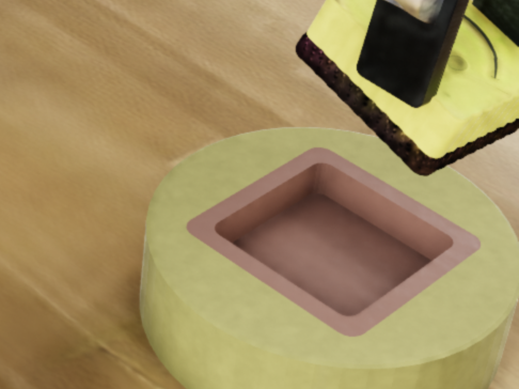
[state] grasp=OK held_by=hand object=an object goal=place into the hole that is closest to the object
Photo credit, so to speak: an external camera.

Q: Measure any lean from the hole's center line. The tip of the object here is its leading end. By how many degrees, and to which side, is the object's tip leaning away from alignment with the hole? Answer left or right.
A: 19 degrees, left
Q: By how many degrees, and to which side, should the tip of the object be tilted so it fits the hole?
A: 19° to the right
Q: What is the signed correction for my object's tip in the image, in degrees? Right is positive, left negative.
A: 19°
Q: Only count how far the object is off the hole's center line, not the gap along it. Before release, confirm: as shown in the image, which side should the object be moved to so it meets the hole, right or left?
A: Left
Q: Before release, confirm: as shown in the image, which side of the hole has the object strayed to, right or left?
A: Right
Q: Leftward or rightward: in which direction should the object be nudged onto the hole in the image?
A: Leftward
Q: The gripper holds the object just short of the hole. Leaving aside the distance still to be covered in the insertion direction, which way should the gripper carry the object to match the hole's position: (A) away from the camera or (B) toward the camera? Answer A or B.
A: A
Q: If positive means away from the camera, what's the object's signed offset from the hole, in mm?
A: -5.1 mm
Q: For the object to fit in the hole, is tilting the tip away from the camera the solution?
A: No
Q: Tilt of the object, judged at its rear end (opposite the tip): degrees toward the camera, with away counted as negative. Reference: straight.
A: 3°
